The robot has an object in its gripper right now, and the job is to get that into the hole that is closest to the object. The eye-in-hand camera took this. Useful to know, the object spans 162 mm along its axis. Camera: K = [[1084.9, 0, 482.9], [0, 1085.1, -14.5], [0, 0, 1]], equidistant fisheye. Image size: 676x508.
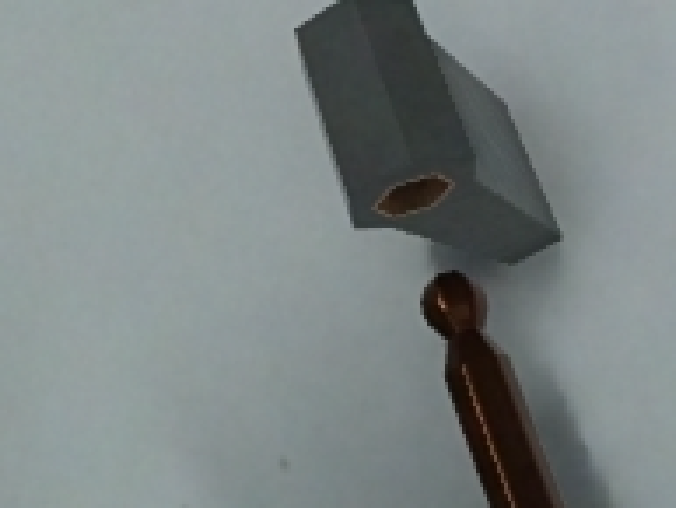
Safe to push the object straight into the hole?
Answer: Yes. It's lined up and straight, so guide it straight in.
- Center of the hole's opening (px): [413, 196]
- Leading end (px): [445, 277]
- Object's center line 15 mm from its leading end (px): [482, 382]
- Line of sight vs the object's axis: 71°
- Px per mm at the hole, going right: 7.4
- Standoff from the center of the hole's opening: 12 mm
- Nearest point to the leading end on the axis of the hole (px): [443, 278]
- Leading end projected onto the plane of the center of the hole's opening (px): [415, 195]
